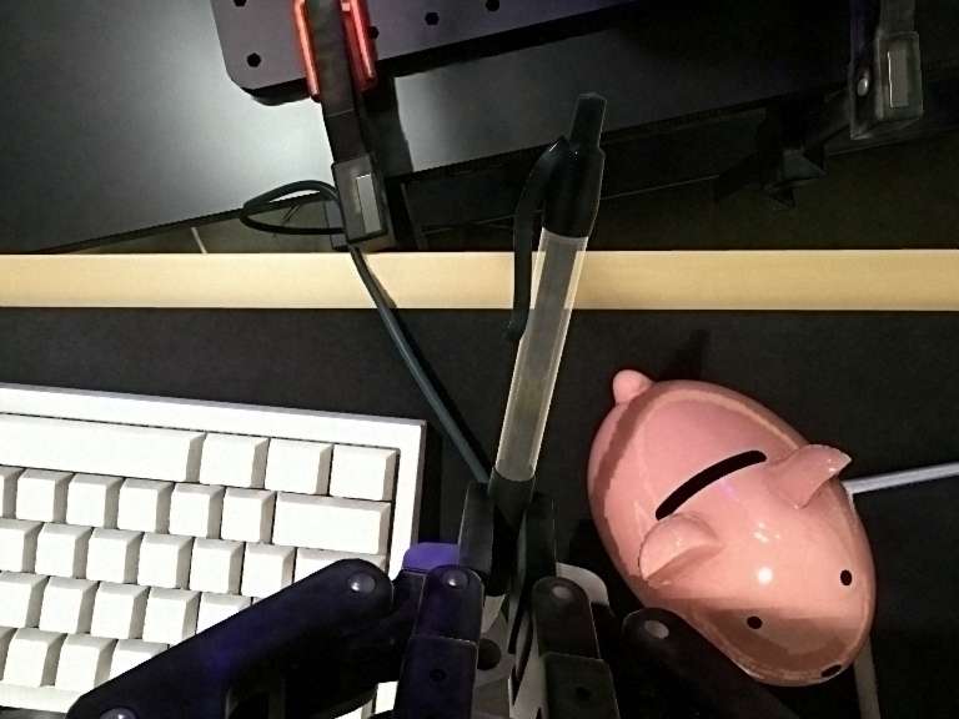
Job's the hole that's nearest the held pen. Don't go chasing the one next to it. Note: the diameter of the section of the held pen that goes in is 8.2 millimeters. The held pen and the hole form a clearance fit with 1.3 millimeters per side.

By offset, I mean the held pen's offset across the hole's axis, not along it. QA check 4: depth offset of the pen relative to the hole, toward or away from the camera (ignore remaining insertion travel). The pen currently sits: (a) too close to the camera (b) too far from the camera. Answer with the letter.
a
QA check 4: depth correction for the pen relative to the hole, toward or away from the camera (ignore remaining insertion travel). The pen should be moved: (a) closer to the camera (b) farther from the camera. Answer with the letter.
b
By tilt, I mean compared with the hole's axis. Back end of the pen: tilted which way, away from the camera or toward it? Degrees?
Away from the camera, 8.0°
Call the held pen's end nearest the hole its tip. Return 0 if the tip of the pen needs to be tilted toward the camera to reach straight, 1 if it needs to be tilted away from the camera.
1
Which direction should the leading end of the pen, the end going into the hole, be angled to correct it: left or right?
right
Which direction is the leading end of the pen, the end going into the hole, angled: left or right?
left
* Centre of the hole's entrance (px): [483, 654]
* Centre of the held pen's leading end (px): [482, 627]
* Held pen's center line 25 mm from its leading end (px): [495, 560]
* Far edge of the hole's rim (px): [485, 638]
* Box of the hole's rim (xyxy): [466, 638, 501, 670]
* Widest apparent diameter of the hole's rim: 36 px
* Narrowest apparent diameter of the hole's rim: 32 px
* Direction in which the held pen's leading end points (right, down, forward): [-0.15, 0.88, 0.46]
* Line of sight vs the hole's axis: 33.0°
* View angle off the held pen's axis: 43.0°
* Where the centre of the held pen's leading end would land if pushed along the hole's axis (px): [477, 678]
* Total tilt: 9.3°
